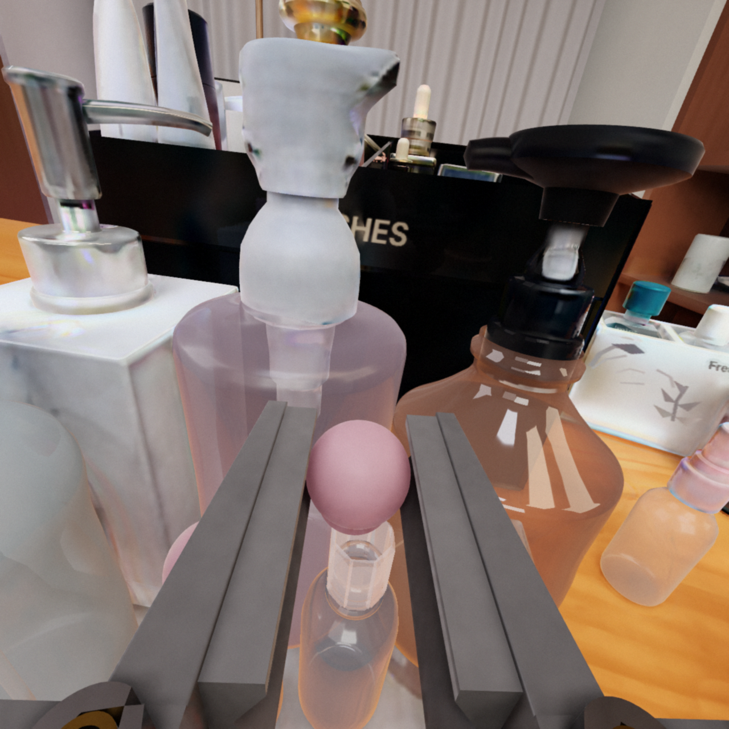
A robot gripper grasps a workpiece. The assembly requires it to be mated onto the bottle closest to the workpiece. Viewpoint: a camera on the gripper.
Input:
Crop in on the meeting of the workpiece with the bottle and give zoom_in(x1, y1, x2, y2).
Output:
zoom_in(230, 370, 510, 650)
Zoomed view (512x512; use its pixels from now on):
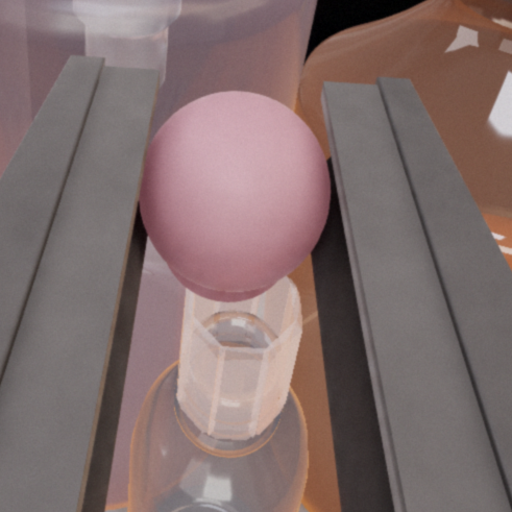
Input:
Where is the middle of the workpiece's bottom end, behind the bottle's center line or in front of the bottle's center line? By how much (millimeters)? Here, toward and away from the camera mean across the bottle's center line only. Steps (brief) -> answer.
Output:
Lower end at x=227, y=236, bottle at x=244, y=300
Gap along the axis ≈ 10.9 mm
Pushed straight on, it lands at x=220, y=285
Its miss has a component of 11.0 px away from the viewer
Scale that way ≈ 5.73 px/mm
Offset = 11.0 / 5.73 = 1.9 mm
Answer: 1.9 mm behind
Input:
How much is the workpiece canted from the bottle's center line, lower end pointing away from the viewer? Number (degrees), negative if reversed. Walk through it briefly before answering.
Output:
Lower end at x=227, y=236
20 mm back along its center line: x=239, y=156
If it were straight, that would be at x=241, y=130
The difference has a component of 23.6 px toward the viewer
At about 5.23 px/mm, that's 23.6 / 5.23 = 4.5 mm
Its rear end leans asin(4.5 / 20) = 13° that way, so its lower end points away from the viewer
Answer: 13
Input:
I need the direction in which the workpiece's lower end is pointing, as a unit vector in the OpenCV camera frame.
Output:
[-0.09, 0.75, 0.66]
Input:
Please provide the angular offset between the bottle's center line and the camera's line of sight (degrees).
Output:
37
